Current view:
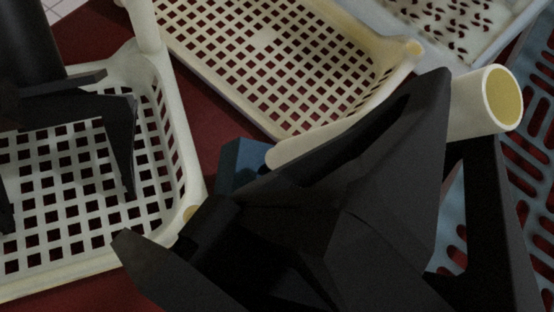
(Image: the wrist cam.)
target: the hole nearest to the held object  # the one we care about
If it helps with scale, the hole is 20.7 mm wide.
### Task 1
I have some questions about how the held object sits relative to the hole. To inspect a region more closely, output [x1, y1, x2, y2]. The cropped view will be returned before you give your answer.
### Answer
[210, 90, 340, 220]
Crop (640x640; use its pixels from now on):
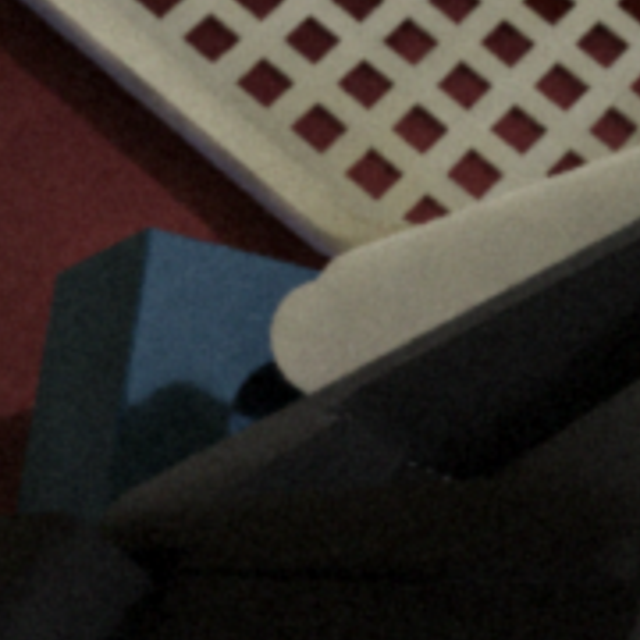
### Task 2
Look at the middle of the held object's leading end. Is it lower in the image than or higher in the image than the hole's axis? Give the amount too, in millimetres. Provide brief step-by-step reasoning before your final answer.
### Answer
Leading end at [322, 339], hole at [295, 429]
Gap along the axis ≈ 27.6 mm
Pushed straight in, it lands at [234, 365]
Its miss has a component of 76.8 px toward the top of the picture
Scale that way ≈ 7.0 px/mm
Offset = 76.8 / 7.0 = 11.0 mm
=> higher, 11.0 mm
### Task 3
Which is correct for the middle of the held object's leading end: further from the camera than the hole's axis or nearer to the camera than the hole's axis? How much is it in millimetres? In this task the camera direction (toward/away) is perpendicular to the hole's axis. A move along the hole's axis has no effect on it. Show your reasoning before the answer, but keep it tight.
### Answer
Leading end at [322, 339], hole at [295, 429]
Gap along the axis ≈ 27.6 mm
Pushed straight in, it lands at [234, 365]
Its miss has a component of 43.7 px nearer to the camera
Scale that way ≈ 6.31 px/mm
Offset = 43.7 / 6.31 = 6.9 mm
=> nearer, 6.9 mm
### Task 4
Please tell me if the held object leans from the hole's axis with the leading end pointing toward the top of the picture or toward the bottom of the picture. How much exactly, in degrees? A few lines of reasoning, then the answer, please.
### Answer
Leading end at [322, 339]
30 mm back along its center line: [444, 306]
If it were straight, that would be at [441, 304]
The difference has a component of 2.3 px toward the bottom of the picture
At about 8.8 px/mm, that's 2.3 / 8.8 = 0.3 mm
Its rear end leans asin(0.3 / 30) = 1° that way, so its leading end points toward the top of the picture
=> up, 1 degree
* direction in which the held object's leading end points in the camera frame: [-0.47, 0.13, 0.87]
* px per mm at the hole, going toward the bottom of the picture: 7.0
